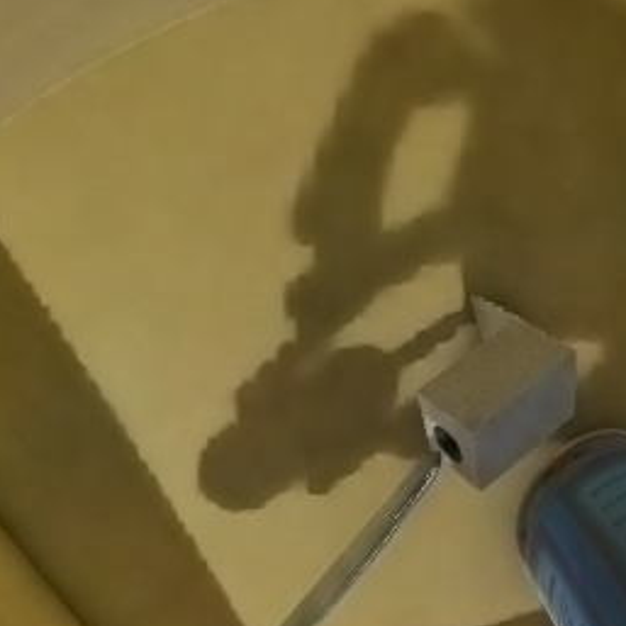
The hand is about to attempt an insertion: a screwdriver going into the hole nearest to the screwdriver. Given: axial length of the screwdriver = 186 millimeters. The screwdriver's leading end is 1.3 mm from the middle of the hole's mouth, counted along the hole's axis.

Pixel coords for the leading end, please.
[440, 452]

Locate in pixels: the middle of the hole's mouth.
[447, 444]

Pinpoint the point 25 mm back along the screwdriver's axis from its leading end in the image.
[379, 529]

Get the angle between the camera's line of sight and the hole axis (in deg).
67

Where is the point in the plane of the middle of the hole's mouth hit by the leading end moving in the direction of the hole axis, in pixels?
[443, 449]

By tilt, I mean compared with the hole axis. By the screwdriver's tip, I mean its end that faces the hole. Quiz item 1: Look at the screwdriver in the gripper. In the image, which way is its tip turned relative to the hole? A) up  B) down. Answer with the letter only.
A

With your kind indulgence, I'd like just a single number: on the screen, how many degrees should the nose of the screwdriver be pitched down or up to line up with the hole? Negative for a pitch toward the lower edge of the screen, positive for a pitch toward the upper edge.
-14°

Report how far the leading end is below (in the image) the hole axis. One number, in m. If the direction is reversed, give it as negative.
0.0003

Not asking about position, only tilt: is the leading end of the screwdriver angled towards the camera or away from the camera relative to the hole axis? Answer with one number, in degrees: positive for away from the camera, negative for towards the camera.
1

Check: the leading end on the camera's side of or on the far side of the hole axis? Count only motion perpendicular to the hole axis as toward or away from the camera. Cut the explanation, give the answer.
Far side

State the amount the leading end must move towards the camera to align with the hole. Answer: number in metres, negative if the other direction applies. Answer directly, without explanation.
0.0041

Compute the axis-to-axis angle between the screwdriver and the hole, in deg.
14
